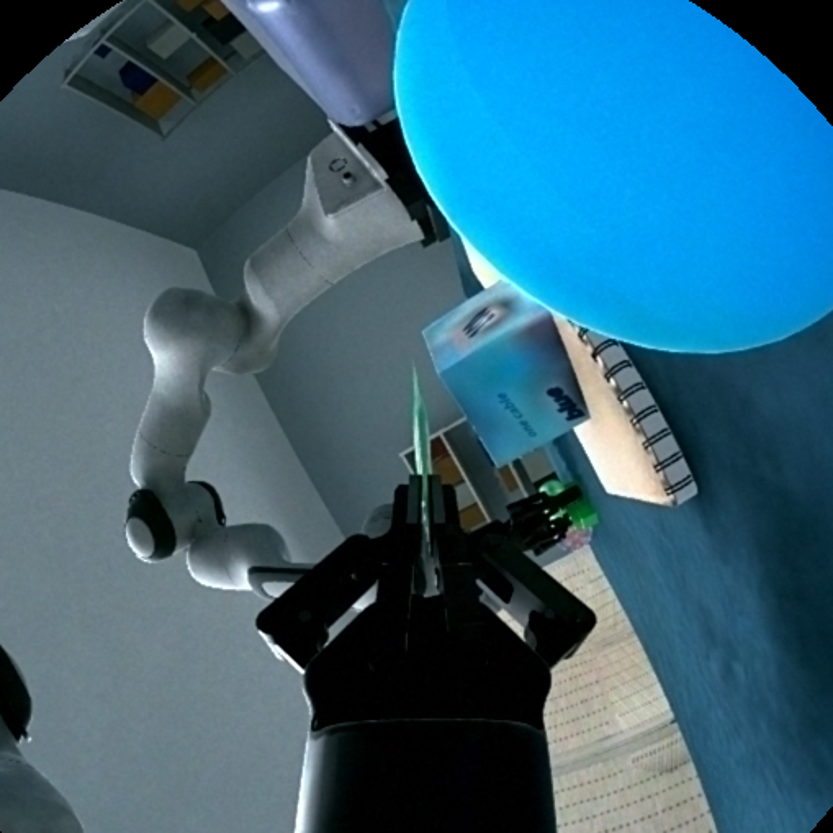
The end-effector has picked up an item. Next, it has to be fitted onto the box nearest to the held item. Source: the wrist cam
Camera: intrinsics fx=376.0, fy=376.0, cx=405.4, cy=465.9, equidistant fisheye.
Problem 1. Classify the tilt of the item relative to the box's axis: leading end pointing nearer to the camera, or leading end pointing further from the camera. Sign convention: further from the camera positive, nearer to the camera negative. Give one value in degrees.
13.1

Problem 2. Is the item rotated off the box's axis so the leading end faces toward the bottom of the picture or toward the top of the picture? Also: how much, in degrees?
Down, 25.0 degrees
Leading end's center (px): (429, 443)
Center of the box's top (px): (458, 395)
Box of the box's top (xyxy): [420, 329, 499, 472]
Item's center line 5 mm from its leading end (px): (421, 443)
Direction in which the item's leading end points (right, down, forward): [1.00, -0.08, -0.03]
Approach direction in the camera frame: [0.84, -0.47, -0.28]
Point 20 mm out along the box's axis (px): (431, 411)
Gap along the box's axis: 29.7 mm
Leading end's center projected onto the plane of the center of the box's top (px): (471, 419)
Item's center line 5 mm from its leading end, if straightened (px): (422, 447)
